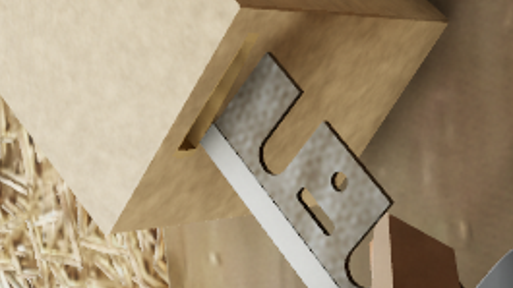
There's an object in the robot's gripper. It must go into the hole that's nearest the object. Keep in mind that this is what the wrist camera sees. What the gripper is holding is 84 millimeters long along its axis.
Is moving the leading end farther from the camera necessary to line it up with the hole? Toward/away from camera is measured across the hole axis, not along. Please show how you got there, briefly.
Leading end at [235, 98], hole at [217, 97]
Gap along the axis ≈ 1.2 mm
Pushed straight in, it lands at [231, 94]
Its miss has a component of 6.9 px farther from the camera
Scale that way ≈ 2.77 px/mm
Offset = 6.9 / 2.77 = 2.5 mm
So: No
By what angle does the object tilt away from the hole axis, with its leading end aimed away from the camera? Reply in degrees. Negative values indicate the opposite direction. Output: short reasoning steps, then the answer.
Leading end at [235, 98]
30 mm back along its center line: [326, 214]
If it were straight, that would be at [330, 204]
The difference has a component of 5.2 px farther from the camera
At about 2.28 px/mm, that's 5.2 / 2.28 = 2.3 mm
Its back end leans asin(2.3 / 30) = 4° that way, so its leading end points closer to the camera
So: -4
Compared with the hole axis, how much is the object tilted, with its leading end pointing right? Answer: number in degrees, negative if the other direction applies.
+3
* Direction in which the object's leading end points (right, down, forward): [-0.60, -0.69, 0.41]
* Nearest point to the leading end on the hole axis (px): [221, 101]
